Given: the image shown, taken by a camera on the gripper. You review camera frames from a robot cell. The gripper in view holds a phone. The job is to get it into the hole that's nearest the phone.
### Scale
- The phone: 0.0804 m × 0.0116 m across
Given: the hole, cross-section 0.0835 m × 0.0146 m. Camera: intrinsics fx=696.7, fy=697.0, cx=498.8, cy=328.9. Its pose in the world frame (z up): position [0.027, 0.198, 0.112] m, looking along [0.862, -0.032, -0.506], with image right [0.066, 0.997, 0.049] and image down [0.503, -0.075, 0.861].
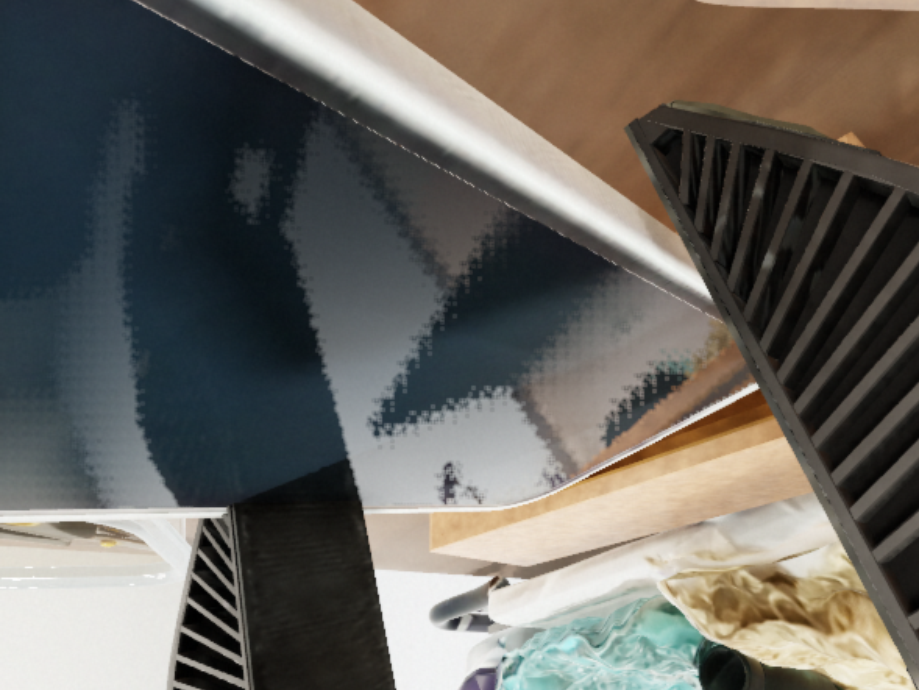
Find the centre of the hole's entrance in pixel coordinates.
[648, 427]
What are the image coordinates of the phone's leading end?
[643, 422]
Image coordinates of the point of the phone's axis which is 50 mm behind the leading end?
[517, 398]
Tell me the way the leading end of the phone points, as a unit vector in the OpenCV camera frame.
[0.60, 0.19, 0.78]
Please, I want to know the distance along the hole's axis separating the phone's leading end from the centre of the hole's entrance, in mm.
6 mm
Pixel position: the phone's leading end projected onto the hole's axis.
[632, 421]
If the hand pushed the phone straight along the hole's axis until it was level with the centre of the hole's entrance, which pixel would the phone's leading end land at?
[659, 428]
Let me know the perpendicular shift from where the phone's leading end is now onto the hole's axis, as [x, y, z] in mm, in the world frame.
[2.1, -2.2, -1.3]
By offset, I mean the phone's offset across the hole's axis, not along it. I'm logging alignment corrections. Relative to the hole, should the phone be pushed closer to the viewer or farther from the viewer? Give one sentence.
It should be pushed farther from the viewer.
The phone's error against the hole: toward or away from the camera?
Toward
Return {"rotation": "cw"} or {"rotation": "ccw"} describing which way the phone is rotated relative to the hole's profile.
{"rotation": "ccw"}
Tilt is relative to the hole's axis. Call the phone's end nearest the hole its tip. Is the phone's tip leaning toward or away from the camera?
It's leaning away from the camera.
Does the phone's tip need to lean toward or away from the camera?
It needs to lean toward the camera.
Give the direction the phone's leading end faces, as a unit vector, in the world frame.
[0.80, 0.56, -0.20]
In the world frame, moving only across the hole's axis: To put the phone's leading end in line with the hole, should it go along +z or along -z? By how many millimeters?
-z, 1 mm
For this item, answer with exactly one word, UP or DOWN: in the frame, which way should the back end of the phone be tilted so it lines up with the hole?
UP
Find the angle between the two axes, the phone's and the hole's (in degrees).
14 degrees
